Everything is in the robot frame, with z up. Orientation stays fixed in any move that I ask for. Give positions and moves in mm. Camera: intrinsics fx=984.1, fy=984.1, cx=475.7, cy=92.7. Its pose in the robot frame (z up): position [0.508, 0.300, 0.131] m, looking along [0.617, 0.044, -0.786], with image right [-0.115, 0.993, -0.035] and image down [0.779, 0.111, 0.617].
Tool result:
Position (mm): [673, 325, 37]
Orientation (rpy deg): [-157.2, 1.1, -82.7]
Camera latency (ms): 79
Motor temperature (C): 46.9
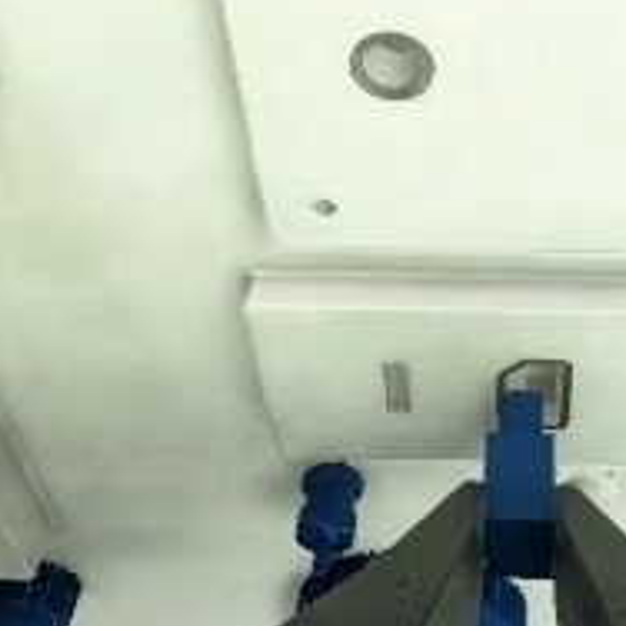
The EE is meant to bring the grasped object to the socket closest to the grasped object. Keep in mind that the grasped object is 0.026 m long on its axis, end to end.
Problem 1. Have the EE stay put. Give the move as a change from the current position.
[0, 0, 0]
